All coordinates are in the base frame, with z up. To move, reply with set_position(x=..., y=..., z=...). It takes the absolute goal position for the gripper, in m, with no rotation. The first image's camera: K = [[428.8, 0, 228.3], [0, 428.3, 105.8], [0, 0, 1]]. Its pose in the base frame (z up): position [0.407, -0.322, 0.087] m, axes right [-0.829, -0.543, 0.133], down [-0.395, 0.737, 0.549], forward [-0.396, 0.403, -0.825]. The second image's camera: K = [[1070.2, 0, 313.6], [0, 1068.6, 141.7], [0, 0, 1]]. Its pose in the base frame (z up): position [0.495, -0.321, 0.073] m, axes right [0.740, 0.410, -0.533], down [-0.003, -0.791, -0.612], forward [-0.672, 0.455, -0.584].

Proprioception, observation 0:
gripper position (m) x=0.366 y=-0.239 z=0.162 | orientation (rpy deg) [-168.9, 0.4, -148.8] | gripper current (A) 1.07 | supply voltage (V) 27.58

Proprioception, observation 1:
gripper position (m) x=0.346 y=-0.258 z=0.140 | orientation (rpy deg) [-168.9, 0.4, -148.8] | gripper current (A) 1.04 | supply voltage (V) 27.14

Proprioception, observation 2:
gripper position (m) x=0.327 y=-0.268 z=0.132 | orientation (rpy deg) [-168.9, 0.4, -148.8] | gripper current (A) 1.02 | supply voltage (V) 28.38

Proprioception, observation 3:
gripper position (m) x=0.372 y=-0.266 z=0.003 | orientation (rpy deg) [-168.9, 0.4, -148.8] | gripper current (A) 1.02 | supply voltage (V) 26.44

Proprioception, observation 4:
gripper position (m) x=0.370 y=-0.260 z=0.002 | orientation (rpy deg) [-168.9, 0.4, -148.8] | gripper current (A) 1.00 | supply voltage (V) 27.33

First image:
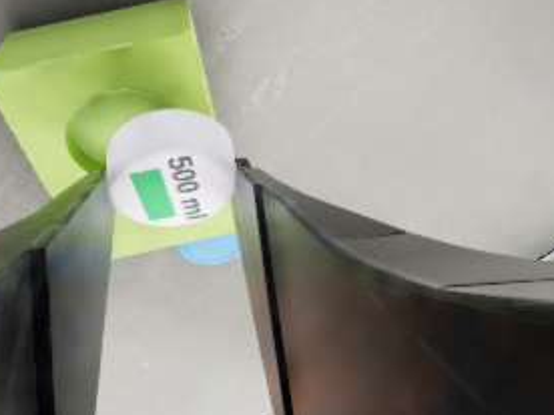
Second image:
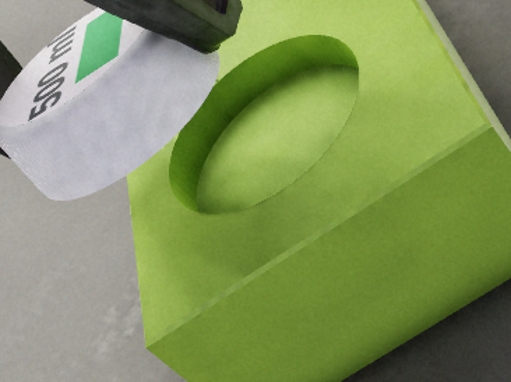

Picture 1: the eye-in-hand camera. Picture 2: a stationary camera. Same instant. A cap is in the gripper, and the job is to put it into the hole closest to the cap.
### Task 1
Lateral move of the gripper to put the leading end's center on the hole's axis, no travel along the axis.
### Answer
set_position(x=0.378, y=-0.248, z=0.002)
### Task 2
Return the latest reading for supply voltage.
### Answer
27.33 V
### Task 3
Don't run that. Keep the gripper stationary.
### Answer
set_position(x=0.370, y=-0.260, z=0.002)
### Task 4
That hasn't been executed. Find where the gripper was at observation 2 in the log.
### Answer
x=0.327 y=-0.268 z=0.132
